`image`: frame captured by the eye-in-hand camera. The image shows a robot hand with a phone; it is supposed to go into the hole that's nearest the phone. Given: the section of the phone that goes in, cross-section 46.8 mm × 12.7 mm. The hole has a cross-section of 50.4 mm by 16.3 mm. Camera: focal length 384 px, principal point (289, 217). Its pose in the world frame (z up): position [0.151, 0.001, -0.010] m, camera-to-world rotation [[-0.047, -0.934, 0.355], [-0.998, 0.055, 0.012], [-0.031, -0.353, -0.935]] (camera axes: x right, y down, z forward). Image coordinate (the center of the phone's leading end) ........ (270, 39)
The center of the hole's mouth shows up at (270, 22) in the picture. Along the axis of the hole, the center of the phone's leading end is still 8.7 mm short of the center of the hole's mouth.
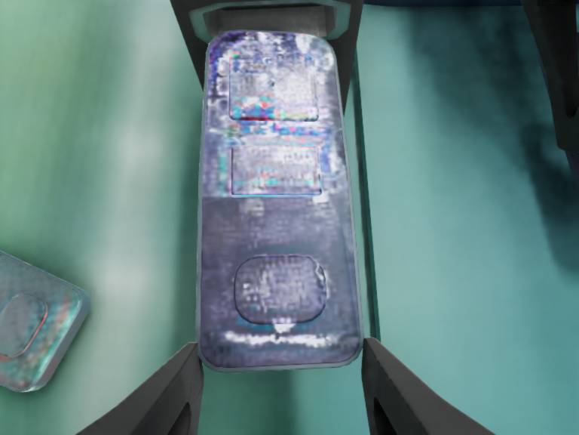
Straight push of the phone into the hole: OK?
Not yet. Turn the phone 7° counterclockwise, as seen from its tail end. Then guide it straight in.

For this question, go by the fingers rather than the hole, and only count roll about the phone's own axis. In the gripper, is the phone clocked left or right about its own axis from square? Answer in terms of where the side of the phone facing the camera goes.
right

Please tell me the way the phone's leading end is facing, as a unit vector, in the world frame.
[1.00, -0.01, 0.02]

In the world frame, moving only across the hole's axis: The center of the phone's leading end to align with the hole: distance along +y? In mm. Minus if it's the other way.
0.1

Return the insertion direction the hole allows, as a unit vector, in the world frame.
[1.00, -0.02, 0.00]
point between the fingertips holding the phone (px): (282, 357)
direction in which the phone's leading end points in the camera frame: [-0.04, -0.94, 0.33]
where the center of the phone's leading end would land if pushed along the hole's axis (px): (270, 21)
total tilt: 2°
